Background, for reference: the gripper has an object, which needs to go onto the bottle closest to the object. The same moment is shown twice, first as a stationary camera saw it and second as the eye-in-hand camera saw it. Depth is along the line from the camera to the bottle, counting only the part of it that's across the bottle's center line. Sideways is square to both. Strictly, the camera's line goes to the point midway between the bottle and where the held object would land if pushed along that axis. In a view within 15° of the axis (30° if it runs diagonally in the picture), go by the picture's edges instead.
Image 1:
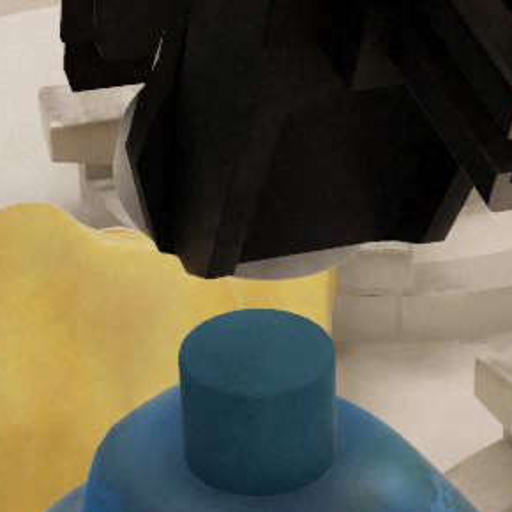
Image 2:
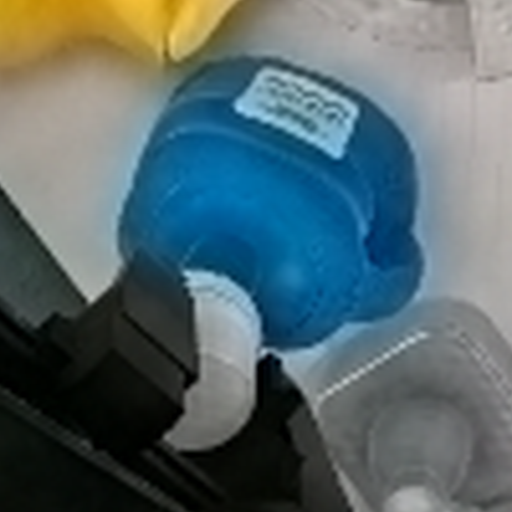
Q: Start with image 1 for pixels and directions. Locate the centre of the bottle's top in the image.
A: (257, 348)
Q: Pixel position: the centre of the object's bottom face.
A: (245, 190)
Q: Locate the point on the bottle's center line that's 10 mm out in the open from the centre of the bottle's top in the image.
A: (253, 262)
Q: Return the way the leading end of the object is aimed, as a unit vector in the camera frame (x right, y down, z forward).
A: [-0.19, 0.68, 0.71]
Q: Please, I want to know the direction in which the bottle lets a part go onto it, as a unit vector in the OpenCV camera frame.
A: [0.02, 0.82, 0.58]
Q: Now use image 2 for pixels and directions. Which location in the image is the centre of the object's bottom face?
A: (189, 331)
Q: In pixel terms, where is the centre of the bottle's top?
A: (211, 290)
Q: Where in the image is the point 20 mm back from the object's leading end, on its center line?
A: (193, 390)
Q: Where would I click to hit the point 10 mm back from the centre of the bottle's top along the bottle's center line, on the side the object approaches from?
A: (200, 309)
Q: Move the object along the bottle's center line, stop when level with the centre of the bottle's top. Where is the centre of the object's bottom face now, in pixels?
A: (210, 294)
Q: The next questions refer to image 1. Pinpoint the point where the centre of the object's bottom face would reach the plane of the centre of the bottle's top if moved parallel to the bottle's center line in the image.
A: (251, 353)
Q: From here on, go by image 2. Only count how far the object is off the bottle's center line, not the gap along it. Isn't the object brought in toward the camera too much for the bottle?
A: No
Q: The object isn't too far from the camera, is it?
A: Yes, it is.
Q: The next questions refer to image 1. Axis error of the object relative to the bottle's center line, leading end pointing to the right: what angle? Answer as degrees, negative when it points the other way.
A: -12
